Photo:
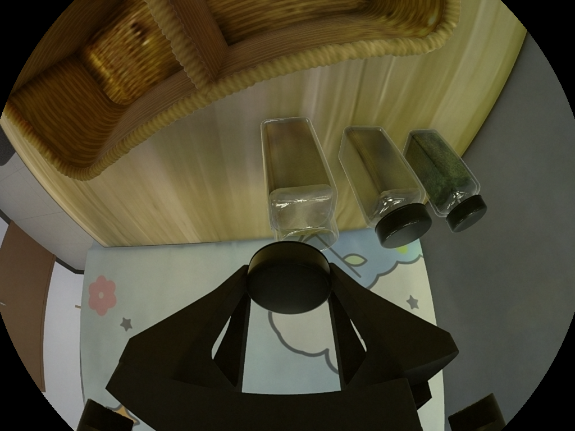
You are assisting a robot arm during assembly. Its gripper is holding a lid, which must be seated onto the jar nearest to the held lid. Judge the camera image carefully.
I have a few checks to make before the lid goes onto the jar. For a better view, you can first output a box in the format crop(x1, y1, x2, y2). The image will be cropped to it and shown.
crop(240, 190, 430, 380)
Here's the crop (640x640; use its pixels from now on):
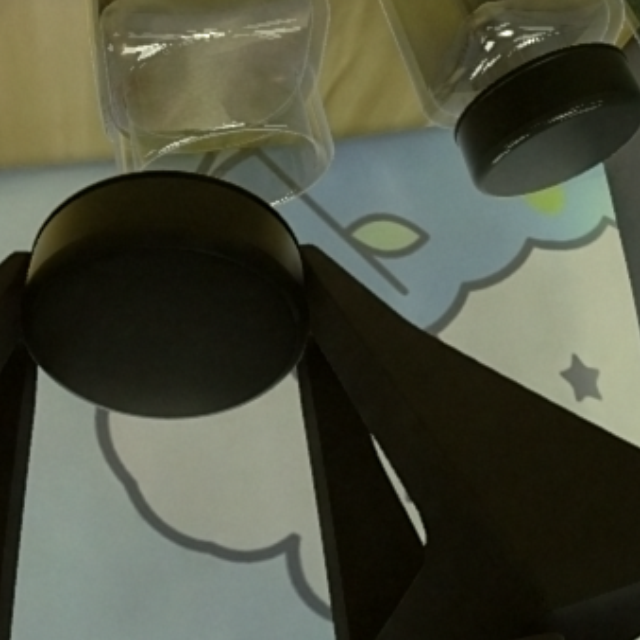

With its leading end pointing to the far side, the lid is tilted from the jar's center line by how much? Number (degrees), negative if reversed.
29

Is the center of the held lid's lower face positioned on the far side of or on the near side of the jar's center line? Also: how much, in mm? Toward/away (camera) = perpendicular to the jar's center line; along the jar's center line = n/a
Near side, 2.3 mm

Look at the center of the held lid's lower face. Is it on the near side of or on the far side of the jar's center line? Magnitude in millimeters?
Near side, 2.3 mm
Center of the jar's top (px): (230, 181)
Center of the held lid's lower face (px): (166, 279)
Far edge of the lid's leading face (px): (178, 364)
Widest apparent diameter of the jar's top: 219 px
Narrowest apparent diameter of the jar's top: 92 px
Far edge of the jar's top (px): (232, 221)
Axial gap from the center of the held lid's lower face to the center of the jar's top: 16.1 mm
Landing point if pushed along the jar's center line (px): (153, 188)
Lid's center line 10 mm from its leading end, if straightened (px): (175, 339)
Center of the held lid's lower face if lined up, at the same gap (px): (247, 269)
